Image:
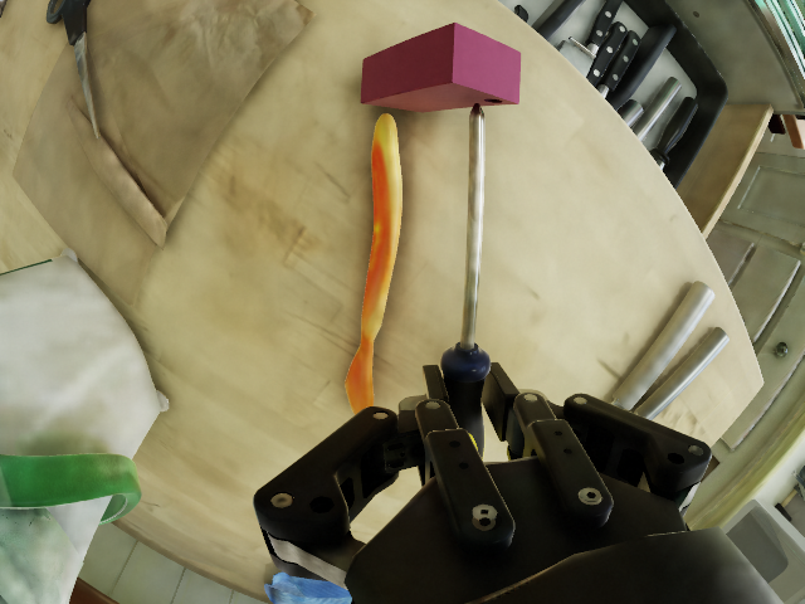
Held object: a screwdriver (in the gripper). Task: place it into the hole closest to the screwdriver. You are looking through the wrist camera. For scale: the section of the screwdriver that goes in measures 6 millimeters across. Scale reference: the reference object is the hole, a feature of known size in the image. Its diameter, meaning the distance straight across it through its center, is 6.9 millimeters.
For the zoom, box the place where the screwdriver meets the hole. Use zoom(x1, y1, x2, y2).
zoom(400, 70, 530, 200)
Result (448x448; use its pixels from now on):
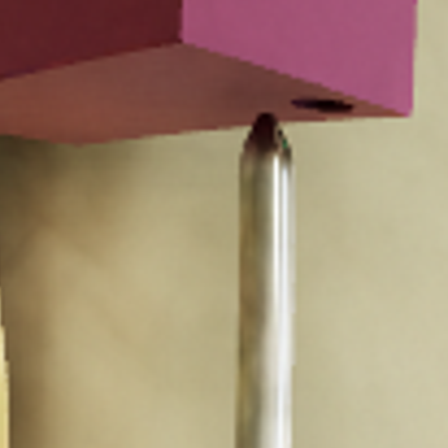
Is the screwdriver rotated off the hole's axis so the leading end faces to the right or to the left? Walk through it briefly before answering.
Leading end at (266, 114)
30 mm back along its center line: (264, 383)
If it were straight, that would be at (248, 382)
The difference has a component of 16.3 px to the right
At about 9.22 px/mm, that's 16.3 / 9.22 = 1.8 mm
Its tail end leans asin(1.8 / 30) = 3° that way, so its leading end points to the left
Answer: left
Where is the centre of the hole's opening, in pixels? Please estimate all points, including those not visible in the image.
(322, 105)
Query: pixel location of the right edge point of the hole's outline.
(355, 108)
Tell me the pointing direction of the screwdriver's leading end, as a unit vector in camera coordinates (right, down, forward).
[-0.01, -0.94, -0.35]
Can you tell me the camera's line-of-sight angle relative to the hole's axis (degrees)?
78
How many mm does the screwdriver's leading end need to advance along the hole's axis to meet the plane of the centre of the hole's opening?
1.6 mm
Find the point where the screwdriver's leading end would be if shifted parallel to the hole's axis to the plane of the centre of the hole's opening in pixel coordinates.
(267, 100)
